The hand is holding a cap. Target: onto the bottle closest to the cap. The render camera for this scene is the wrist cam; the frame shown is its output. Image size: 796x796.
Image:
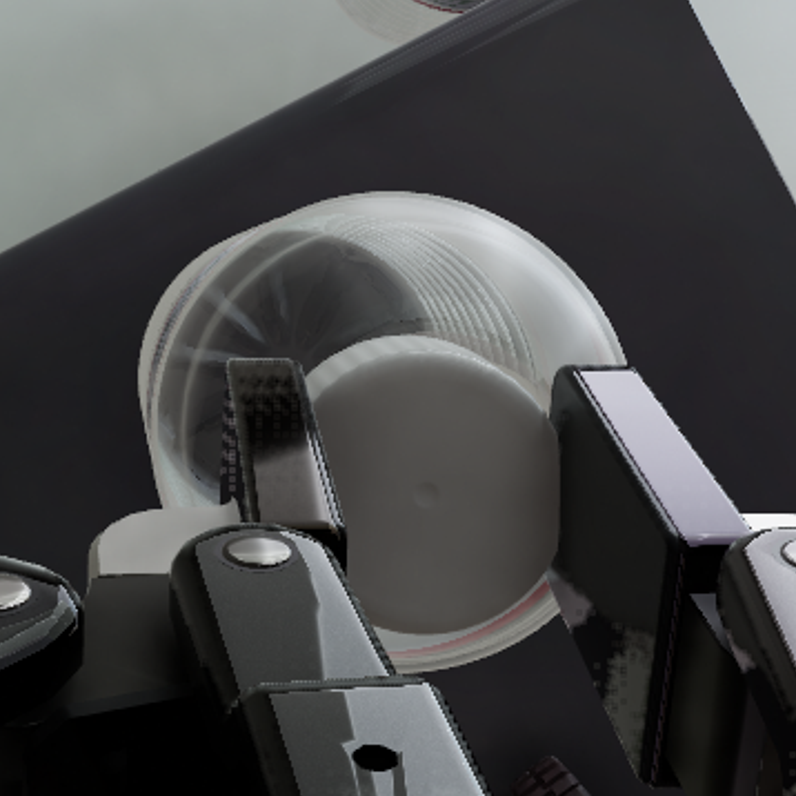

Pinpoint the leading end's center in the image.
(404, 472)
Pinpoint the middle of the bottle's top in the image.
(438, 457)
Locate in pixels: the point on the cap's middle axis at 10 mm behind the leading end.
(421, 490)
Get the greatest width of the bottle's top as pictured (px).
254 px
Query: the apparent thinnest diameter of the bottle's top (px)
249 px
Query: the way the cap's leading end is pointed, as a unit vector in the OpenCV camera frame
[0.05, -0.06, 1.00]
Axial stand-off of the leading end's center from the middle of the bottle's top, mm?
Can't tell exactly when looking along the axis: probably 19 to 40 mm. A look from the side would settle it.
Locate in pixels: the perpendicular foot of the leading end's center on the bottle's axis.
(485, 485)
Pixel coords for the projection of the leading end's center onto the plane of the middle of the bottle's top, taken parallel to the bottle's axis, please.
(367, 446)
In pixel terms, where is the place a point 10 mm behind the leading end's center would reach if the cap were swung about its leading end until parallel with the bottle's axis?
(421, 485)
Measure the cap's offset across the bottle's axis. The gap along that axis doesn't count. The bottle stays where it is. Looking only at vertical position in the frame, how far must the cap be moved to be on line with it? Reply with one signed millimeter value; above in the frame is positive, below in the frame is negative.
-1 mm
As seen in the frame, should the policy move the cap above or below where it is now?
Below
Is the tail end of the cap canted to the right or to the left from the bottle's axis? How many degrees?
0 degrees
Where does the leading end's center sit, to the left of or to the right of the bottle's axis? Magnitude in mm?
left, 8 mm
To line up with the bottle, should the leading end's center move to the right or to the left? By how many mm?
right, 8 mm
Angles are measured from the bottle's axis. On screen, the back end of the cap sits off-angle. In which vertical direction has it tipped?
Down
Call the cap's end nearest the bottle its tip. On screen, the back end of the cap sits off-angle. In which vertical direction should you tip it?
Up
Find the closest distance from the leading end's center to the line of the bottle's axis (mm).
8 mm
